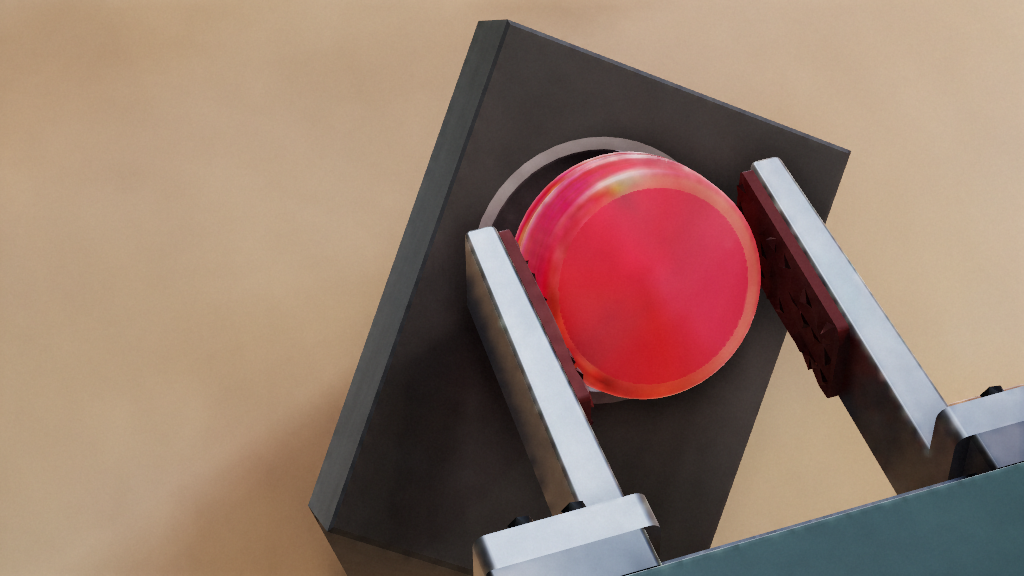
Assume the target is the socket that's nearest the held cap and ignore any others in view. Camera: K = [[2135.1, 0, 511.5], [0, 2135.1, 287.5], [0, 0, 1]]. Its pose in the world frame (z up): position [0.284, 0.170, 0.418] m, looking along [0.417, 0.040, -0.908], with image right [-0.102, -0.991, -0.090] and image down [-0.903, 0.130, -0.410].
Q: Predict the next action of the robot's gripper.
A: Swing the held cap's tail end 4° toward the top of the picture and 2° to the near side, pivoting on its leading end. Move the held cap 1.6 mm toward the bottom of the picture and 2.4 mm to the near side. Then slide it straight in.
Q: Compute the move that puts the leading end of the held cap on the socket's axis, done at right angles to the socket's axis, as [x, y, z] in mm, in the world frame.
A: [-0.7, 2.8, 0.5]
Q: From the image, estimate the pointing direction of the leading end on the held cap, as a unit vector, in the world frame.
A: [0.59, 0.27, -0.76]
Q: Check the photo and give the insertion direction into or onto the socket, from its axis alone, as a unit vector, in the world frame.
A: [0.52, 0.27, -0.81]
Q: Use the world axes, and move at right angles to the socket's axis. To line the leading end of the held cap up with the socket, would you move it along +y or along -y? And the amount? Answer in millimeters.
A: +y, 2.8 mm
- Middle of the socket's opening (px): [601, 271]
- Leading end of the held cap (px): [622, 268]
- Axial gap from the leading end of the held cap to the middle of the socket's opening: 3.6 mm
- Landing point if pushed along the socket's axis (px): [616, 266]
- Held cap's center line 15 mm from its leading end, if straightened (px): [648, 277]
